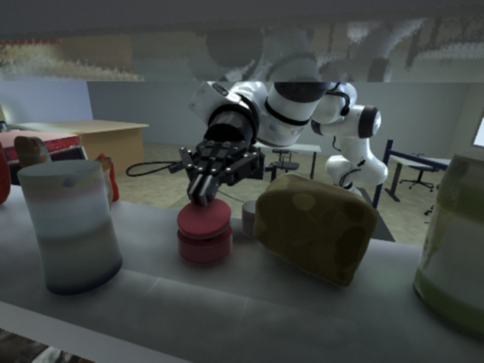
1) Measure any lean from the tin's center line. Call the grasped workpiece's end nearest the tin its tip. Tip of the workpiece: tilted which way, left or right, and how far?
7° to the right
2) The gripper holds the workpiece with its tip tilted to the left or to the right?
The tip is tilted to the right.
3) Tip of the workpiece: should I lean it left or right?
Left.
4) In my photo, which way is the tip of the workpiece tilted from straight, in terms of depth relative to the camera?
Away from the camera
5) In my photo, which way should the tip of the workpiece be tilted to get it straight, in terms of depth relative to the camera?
Toward the camera
